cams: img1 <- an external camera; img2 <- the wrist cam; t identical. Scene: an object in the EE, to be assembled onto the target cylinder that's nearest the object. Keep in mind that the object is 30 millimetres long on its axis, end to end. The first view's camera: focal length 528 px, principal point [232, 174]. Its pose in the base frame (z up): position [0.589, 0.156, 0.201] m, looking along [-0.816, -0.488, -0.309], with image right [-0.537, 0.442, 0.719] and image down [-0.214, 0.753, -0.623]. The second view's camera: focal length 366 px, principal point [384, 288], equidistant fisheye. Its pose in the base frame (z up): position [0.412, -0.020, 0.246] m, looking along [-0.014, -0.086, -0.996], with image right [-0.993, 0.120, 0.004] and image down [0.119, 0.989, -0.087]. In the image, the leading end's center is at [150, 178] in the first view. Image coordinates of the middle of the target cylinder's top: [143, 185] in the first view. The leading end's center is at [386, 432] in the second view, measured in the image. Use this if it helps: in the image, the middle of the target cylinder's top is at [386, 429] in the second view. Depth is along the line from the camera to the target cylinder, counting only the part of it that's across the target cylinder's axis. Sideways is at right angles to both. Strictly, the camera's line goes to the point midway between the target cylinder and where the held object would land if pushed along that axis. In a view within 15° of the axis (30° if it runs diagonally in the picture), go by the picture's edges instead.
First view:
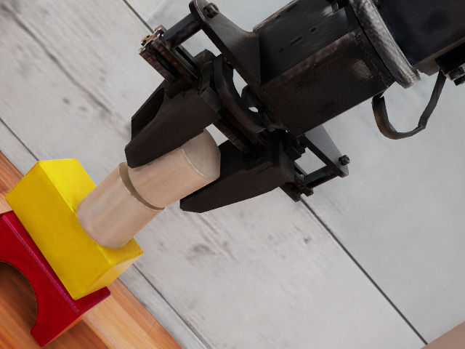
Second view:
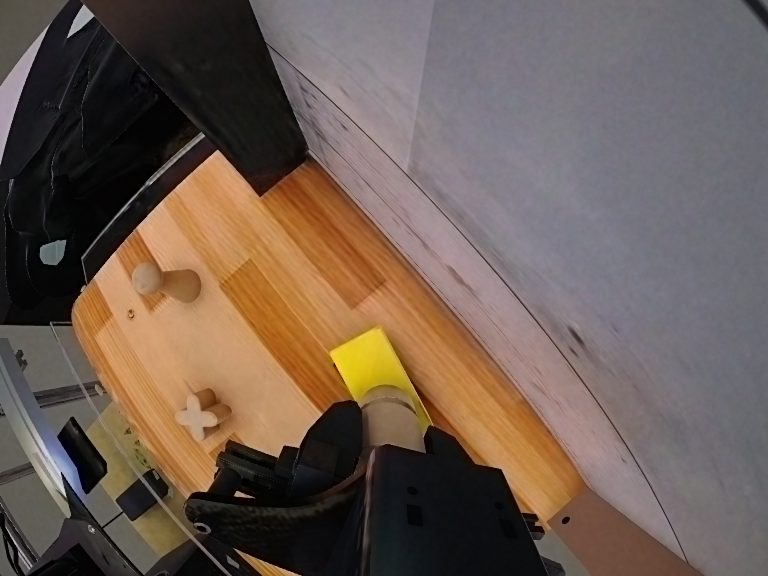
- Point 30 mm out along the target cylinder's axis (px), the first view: [189, 142]
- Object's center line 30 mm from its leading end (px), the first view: [201, 147]
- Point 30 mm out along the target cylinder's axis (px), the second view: [387, 454]
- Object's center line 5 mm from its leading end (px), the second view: [386, 439]
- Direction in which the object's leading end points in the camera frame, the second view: [0.01, -0.16, 0.99]
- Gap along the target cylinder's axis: 0.5 cm
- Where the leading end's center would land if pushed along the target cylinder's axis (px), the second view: [386, 429]
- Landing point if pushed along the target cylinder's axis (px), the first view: [143, 185]
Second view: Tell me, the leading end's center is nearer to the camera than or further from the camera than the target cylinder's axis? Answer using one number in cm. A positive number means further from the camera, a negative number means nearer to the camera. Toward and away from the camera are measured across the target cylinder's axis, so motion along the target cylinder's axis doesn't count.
0.0
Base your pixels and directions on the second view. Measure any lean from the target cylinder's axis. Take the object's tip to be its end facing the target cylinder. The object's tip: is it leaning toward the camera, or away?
toward
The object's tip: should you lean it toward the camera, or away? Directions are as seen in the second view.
away
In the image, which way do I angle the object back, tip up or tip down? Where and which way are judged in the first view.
Tip down
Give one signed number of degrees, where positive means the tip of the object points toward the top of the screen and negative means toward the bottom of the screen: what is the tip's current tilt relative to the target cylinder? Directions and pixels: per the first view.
10
